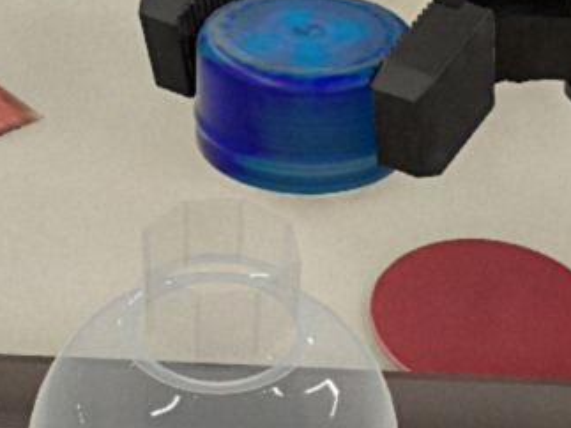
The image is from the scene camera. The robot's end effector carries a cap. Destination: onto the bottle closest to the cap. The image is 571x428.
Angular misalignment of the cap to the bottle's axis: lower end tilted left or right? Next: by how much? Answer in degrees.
right, 1°

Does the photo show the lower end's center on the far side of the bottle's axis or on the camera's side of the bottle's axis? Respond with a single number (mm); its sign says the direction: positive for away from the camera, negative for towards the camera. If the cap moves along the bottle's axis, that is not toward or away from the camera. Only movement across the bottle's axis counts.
-5.3

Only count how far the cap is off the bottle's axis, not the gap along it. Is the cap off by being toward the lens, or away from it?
Toward the lens, 5.3 mm.

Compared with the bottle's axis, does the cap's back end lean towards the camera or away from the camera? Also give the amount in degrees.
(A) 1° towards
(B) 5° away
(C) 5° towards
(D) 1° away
B
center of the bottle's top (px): [220, 246]
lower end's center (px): [303, 137]
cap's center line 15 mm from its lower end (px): [307, 45]
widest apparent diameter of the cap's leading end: 217 px
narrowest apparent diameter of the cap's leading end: 110 px
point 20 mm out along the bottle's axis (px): [223, 142]
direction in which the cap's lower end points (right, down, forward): [-0.04, 0.87, 0.49]
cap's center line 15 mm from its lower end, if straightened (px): [309, 49]
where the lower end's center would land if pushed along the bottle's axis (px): [294, 271]
